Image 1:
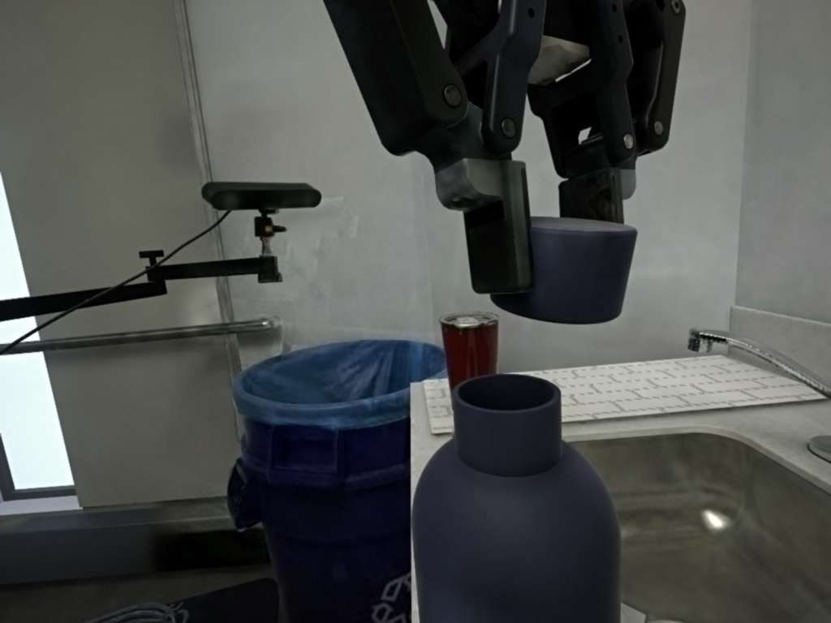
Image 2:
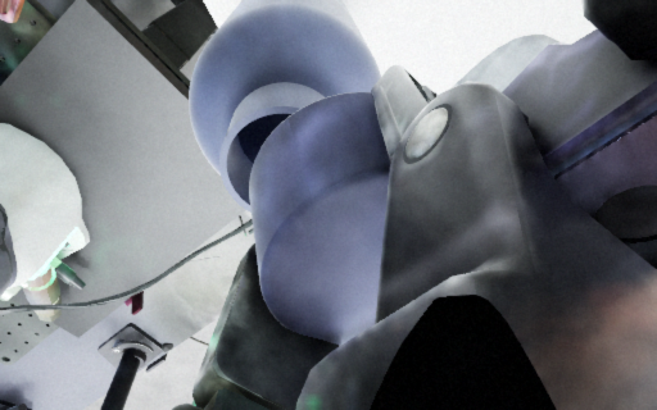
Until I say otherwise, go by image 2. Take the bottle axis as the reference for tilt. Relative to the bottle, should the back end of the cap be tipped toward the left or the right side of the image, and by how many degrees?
Toward the left side, 9 degrees

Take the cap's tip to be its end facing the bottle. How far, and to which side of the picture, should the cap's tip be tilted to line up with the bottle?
9° to the right

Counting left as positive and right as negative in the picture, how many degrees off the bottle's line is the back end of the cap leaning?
-9°

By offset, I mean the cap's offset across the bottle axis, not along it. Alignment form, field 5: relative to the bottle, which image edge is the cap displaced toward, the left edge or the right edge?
Right edge

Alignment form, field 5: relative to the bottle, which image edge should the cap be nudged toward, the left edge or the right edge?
Left edge

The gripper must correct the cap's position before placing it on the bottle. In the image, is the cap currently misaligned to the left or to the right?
To the right

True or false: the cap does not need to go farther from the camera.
False

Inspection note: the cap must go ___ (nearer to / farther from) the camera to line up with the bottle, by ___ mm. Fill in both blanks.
Farther from, 11 mm

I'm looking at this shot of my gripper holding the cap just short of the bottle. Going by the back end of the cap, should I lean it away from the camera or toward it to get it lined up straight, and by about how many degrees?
Toward the camera, 6°
